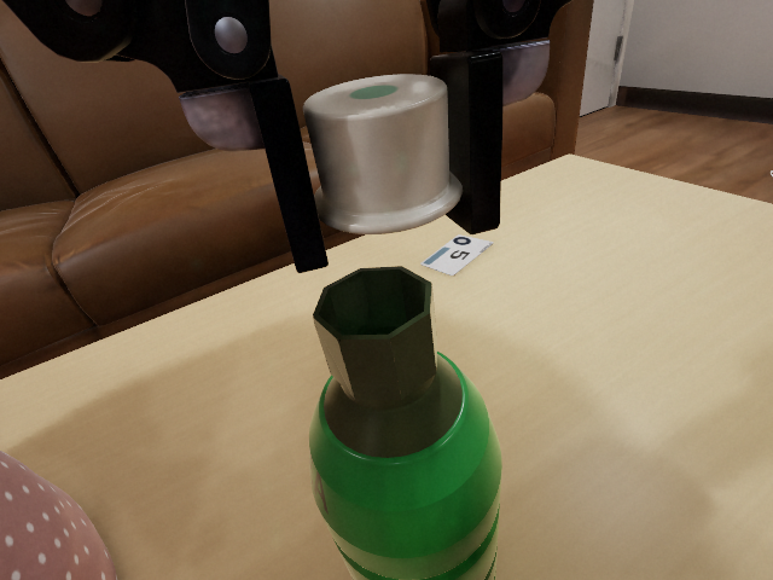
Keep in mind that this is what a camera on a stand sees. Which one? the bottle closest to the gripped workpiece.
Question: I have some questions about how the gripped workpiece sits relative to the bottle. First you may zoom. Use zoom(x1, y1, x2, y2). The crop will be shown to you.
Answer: zoom(170, 0, 540, 370)
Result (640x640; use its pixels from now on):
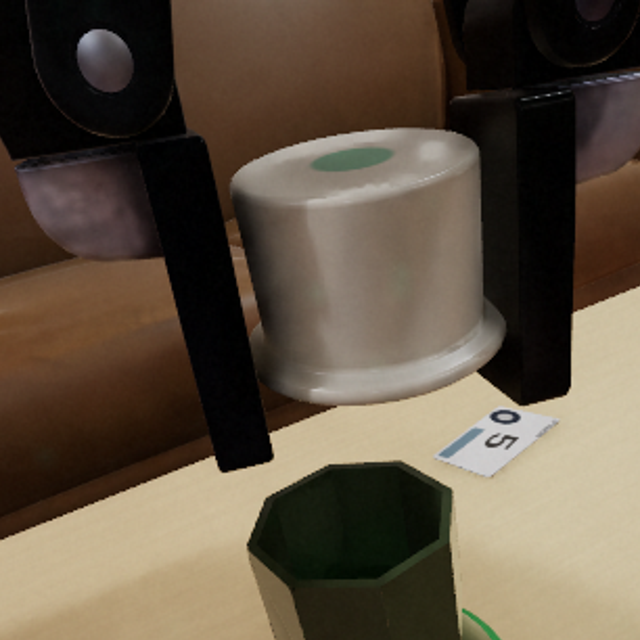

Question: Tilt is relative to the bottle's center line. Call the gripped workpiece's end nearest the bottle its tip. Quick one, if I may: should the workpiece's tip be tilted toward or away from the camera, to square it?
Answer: Toward

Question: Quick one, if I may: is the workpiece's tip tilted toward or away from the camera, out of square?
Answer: Away

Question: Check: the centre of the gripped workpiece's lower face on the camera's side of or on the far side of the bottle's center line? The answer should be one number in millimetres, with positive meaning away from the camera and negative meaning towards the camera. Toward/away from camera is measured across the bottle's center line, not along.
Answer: 16

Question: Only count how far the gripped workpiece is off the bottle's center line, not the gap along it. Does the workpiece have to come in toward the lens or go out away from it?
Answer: in
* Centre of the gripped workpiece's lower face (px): (375, 339)
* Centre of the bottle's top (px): (351, 516)
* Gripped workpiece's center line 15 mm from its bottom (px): (360, 230)
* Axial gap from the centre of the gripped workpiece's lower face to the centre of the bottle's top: 18 mm
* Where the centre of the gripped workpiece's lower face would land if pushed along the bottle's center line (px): (392, 447)
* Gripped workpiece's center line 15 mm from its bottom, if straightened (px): (359, 229)
